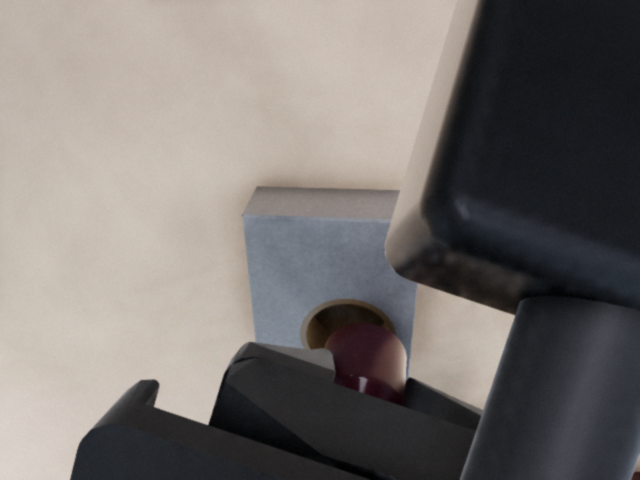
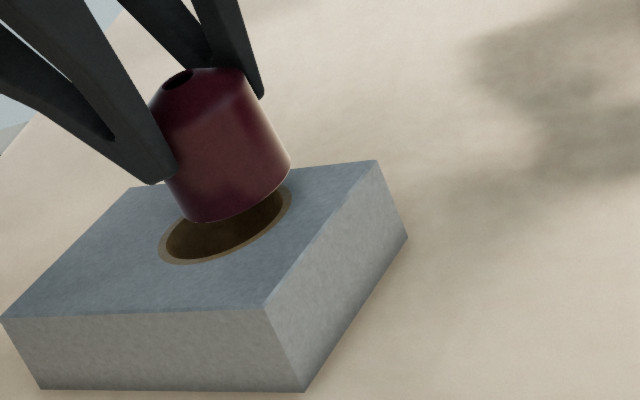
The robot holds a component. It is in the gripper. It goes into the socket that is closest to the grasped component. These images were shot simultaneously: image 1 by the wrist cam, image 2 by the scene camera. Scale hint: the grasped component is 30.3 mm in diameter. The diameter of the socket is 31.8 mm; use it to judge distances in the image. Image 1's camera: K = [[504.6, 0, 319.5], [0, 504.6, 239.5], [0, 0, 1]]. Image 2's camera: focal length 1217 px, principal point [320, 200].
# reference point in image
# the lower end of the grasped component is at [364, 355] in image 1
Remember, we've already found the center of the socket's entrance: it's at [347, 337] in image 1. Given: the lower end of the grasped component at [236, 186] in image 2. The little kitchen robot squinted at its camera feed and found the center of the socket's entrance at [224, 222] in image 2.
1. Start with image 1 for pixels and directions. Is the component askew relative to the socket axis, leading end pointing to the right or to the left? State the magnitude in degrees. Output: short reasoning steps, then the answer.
Leading end at [364, 355]
10 mm back along its center line: [362, 374]
If it were straight, that would be at [364, 375]
The difference has a component of 1.8 px to the left
At about 2.85 px/mm, that's 1.8 / 2.85 = 0.6 mm
Its tail end leans asin(0.6 / 10) = 3° that way, so its leading end points to the right
Answer: 3° right

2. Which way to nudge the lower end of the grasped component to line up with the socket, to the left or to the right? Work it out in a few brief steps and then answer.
Leading end at [364, 355], socket at [347, 337]
Gap along the axis ≈ 6.1 mm
Pushed straight in, it lands at [365, 344]
Its miss has a component of 17.8 px to the right
Scale that way ≈ 2.64 px/mm
Offset = 17.8 / 2.64 = 6.7 mm
Answer: left

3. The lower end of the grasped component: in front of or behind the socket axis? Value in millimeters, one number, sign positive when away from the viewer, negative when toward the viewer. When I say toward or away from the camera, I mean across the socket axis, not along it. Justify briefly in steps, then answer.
Image 1: leading end at [364, 355], socket at [347, 337]
Image 2: leading end at [236, 186], socket at [224, 222]
Let g be the gap along the axis, d the offset away from image 1's camera, and s the offset to the right in image 1
s ≈ 6.8 mm
In image 1 it looks 5.9 mm out along the axis: 0.65 g + 0.76 d - 0.02 s = 5.9
In image 2 it looks 6.7 mm out along the axis: 0.92 g - 0.28 d + 0.29 s = 6.7
Solving: g = 6.0 mm, d = 2.8 mm
Answer: +2.8
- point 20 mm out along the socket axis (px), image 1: [344, 376]
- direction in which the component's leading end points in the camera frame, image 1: [0.16, -0.47, 0.87]
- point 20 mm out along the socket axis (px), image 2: [191, 154]
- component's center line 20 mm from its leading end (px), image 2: [200, 120]
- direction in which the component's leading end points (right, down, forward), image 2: [0.41, 0.79, 0.45]
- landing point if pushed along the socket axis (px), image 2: [246, 206]
